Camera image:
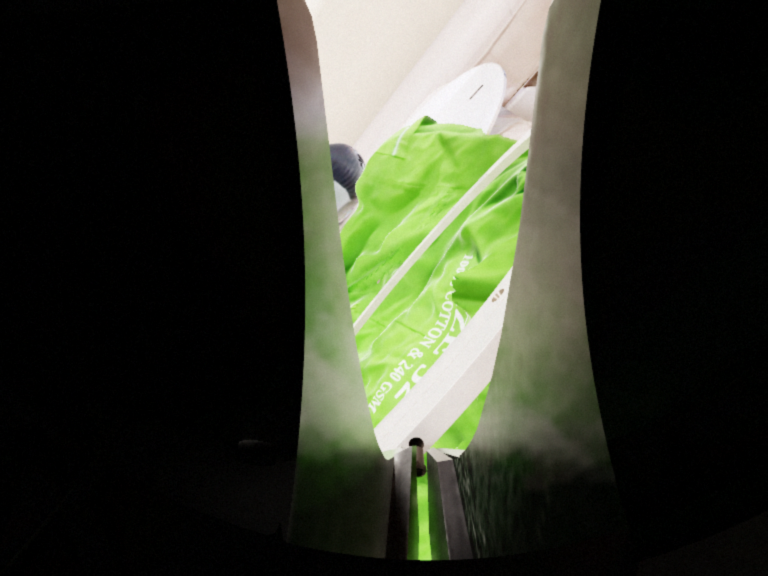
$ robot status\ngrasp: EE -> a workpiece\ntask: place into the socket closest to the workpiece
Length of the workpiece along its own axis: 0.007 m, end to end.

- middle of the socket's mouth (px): (416, 444)
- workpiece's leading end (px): (416, 450)
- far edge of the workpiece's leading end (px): (416, 455)
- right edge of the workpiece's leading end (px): (423, 450)
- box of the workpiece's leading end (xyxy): [408, 446, 423, 455]
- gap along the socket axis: 2.0 mm
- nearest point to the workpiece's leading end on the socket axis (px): (416, 448)
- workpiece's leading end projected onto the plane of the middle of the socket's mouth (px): (415, 446)
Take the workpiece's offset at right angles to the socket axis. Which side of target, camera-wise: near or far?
Far.
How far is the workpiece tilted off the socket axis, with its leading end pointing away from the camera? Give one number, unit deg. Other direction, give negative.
-22
